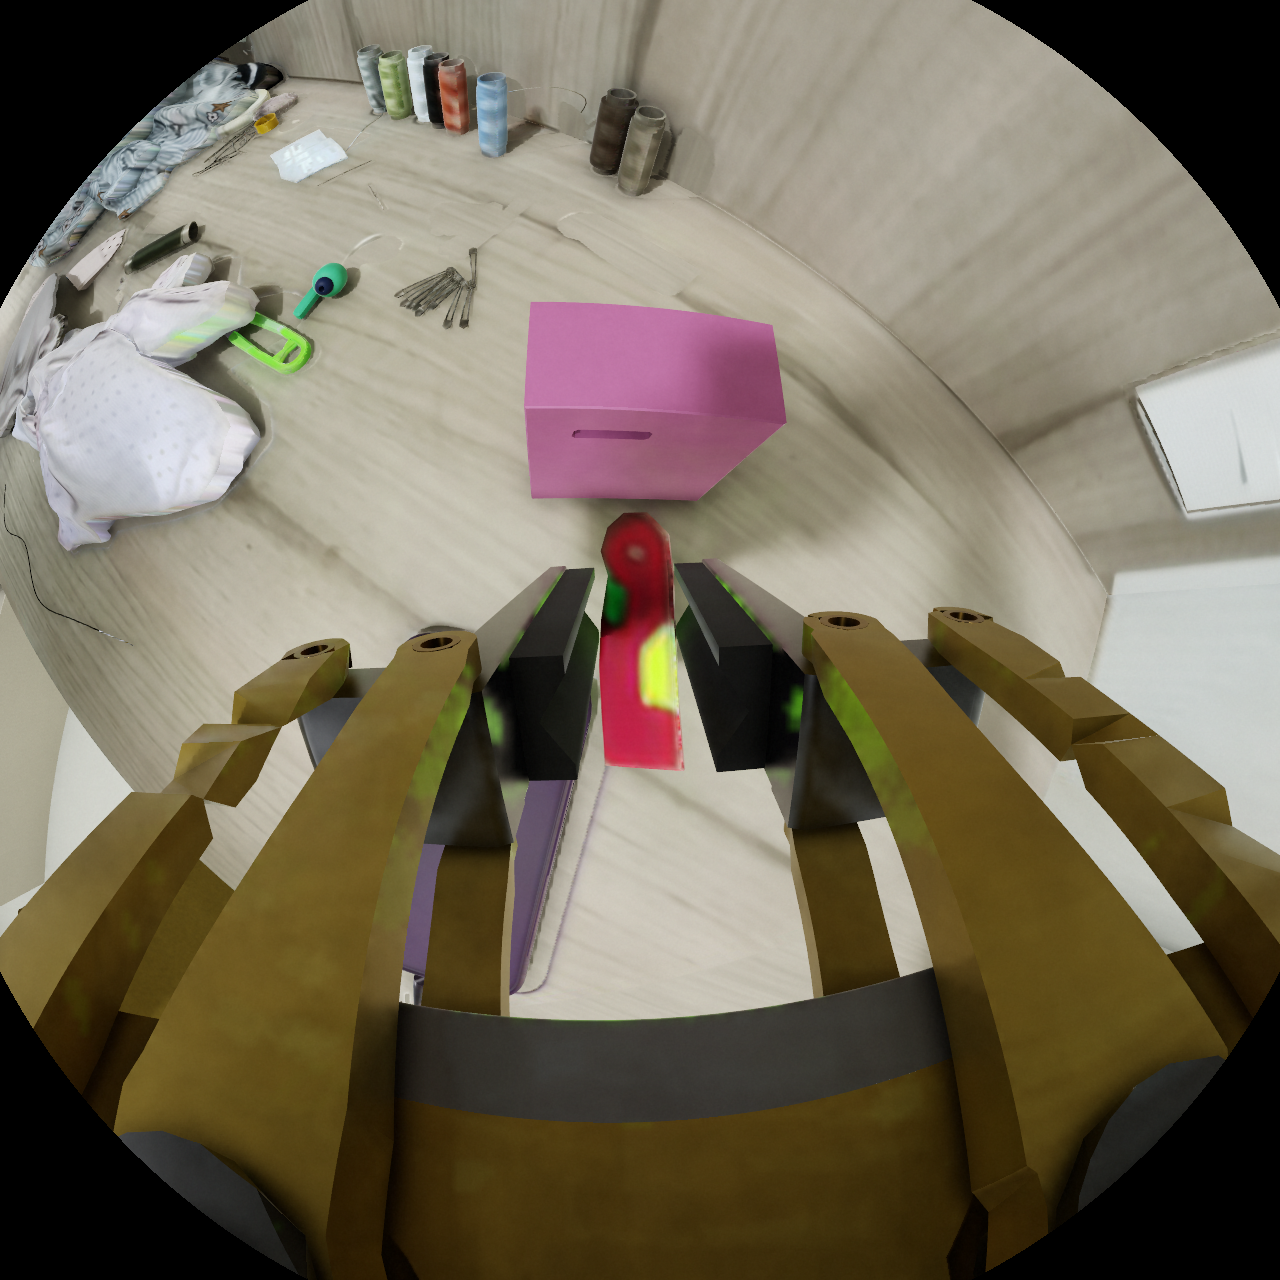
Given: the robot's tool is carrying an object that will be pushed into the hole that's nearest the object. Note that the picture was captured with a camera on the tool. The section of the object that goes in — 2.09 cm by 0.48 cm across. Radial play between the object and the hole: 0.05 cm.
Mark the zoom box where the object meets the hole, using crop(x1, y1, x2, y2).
crop(350, 330, 880, 860)
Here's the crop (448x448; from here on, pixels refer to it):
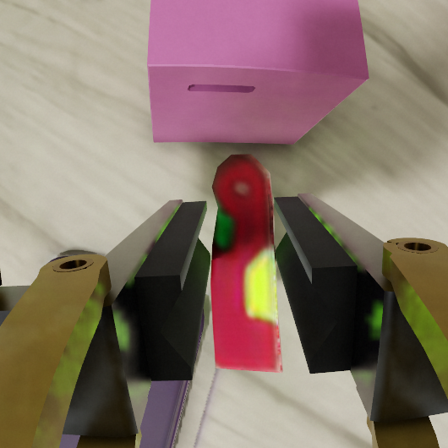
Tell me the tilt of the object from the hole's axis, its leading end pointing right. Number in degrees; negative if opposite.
-1
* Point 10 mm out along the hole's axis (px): (221, 117)
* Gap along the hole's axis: 20.5 mm
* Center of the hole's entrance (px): (221, 88)
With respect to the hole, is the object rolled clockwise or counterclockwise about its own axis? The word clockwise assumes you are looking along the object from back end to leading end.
Counterclockwise
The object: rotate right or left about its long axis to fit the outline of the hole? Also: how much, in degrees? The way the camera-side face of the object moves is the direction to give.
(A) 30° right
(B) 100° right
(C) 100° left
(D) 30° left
A
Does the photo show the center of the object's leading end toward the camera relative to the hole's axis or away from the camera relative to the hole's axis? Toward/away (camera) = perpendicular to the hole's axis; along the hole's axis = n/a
Away
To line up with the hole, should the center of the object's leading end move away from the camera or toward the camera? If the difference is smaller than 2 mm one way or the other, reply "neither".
Toward
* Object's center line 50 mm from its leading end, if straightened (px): (245, 307)
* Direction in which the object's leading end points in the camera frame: [-0.04, -1.00, -0.02]
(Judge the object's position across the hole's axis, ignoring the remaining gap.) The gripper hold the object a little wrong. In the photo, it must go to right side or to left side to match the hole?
Left side
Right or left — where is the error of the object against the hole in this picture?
Right
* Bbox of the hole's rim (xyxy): [187, 84, 255, 92]
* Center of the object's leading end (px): (240, 154)
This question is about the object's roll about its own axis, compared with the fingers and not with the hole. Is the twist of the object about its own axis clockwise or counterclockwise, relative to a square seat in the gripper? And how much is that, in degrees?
Counterclockwise, 20°
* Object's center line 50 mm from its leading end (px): (247, 306)
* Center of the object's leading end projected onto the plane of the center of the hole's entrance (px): (238, 97)
